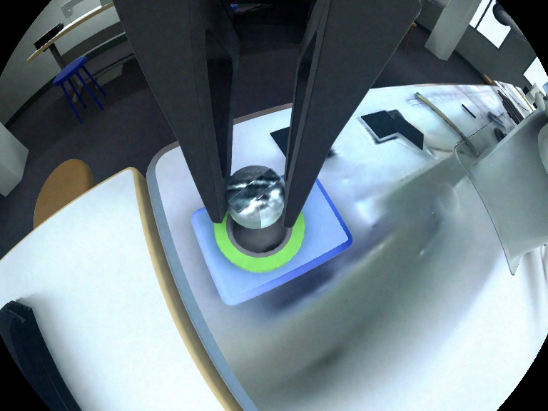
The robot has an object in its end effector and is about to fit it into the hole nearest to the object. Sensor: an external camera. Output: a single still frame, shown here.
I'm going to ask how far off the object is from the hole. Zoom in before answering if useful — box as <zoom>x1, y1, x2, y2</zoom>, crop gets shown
<zoom>190, 140, 340, 290</zoom>
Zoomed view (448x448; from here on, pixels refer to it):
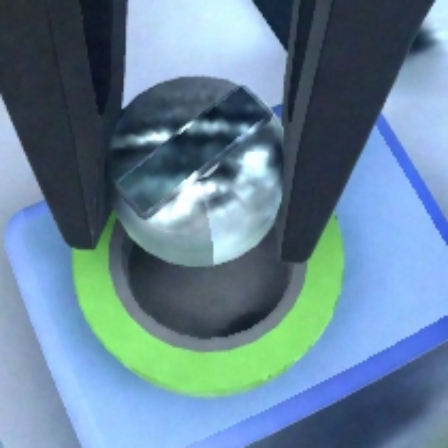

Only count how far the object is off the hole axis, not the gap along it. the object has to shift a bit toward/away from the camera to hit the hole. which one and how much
toward, 8.1 mm

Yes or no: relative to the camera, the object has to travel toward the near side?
Yes

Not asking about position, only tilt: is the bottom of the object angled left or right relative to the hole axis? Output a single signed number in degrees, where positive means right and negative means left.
1

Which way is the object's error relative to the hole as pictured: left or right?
Left

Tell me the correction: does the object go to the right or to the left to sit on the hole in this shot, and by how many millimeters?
To the right, 1.1 millimeters

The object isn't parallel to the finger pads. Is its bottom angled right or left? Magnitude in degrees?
0°
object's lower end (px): (198, 184)
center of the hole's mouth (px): (208, 252)
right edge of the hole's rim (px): (294, 249)
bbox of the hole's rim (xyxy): [121, 172, 295, 338]
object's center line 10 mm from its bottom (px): (195, 155)
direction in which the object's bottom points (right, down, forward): [-0.05, 0.32, 0.94]
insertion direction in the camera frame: [-0.06, 0.37, 0.93]
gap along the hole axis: 4.6 mm
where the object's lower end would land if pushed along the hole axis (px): (198, 196)
